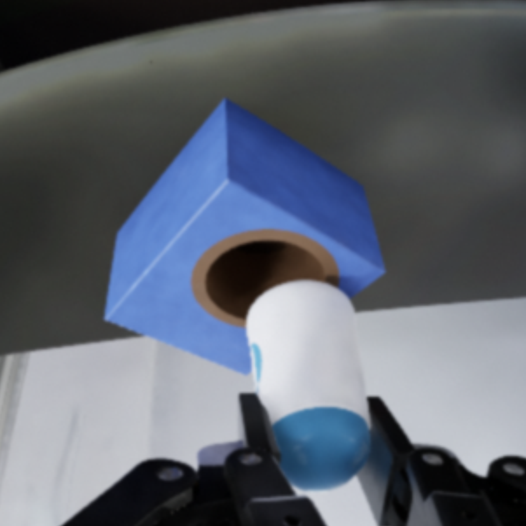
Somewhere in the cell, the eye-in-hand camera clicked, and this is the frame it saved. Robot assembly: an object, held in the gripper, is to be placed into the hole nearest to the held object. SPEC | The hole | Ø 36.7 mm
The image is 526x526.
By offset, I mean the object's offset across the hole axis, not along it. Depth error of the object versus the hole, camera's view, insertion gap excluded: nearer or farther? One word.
farther
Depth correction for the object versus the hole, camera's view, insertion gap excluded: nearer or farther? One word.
nearer
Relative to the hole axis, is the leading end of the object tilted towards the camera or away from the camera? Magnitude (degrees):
away, 6 degrees
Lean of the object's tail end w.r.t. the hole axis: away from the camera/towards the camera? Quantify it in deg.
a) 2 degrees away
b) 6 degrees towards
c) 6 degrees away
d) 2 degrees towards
b
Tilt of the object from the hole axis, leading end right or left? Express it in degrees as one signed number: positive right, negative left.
-2
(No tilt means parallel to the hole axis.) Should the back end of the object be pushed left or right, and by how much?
Left, 2°
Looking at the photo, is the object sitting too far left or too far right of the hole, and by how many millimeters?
Too far right, 9.8 mm
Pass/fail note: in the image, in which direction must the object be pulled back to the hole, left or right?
Left
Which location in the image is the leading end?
[299, 316]
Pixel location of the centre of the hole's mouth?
[265, 283]
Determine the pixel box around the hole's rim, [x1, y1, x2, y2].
[205, 240, 325, 321]
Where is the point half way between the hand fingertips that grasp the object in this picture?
[306, 425]
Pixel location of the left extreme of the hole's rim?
[205, 289]
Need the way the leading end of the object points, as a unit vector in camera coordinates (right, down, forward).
[0.02, -0.80, 0.61]
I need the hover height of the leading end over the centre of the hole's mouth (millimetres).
3.6 mm
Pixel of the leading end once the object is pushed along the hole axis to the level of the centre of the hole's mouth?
[298, 307]
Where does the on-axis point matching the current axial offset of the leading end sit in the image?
[266, 292]
